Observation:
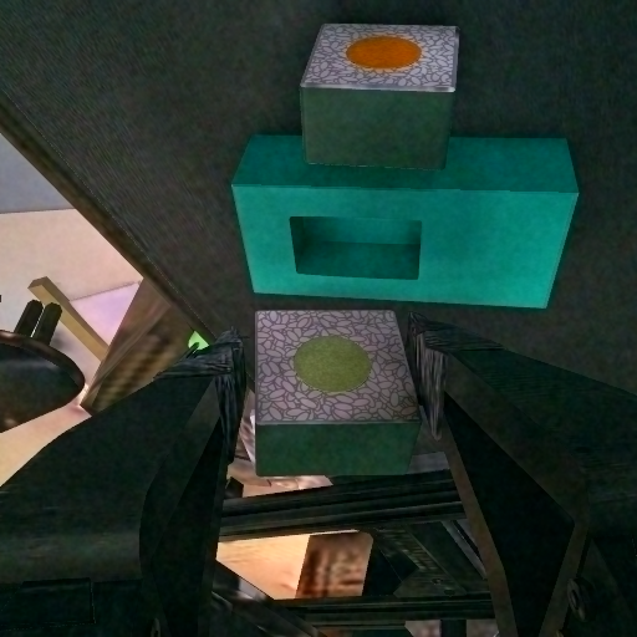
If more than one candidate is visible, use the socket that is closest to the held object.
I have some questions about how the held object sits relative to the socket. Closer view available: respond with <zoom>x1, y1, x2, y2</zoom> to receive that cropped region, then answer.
<zoom>120, 210, 480, 570</zoom>
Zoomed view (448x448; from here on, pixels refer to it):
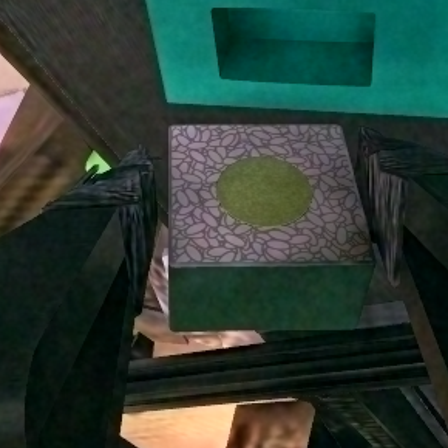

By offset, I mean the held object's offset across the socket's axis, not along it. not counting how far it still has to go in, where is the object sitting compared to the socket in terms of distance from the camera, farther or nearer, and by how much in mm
farther, 3.1 mm

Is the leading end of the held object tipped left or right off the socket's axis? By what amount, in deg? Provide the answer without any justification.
12° left

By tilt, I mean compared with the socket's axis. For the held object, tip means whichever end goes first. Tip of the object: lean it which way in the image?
Right

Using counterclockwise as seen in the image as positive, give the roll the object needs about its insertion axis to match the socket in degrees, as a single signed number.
8

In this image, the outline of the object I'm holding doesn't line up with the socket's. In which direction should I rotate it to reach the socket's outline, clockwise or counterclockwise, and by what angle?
Counterclockwise, 8°.

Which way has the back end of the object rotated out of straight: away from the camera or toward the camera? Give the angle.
Toward the camera, 5°

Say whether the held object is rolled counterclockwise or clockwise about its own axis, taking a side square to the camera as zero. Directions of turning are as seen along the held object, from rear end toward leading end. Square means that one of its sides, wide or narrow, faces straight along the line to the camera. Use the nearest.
Clockwise

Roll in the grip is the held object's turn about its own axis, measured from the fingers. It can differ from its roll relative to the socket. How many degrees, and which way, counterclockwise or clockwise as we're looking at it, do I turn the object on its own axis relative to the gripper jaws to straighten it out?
5 degrees counterclockwise

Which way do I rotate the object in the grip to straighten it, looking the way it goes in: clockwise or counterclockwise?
counterclockwise
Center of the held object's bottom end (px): (252, 157)
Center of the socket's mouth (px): (293, 48)
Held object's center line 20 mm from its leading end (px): (259, 228)
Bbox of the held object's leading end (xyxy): [167, 122, 341, 190]
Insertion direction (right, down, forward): [0.15, -0.73, 0.67]
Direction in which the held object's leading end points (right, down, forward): [-0.07, -0.69, 0.72]
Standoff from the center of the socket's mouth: 34.6 mm
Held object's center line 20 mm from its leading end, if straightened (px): (238, 232)
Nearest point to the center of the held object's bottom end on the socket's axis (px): (275, 152)
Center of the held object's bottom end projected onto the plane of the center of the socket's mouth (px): (272, 54)
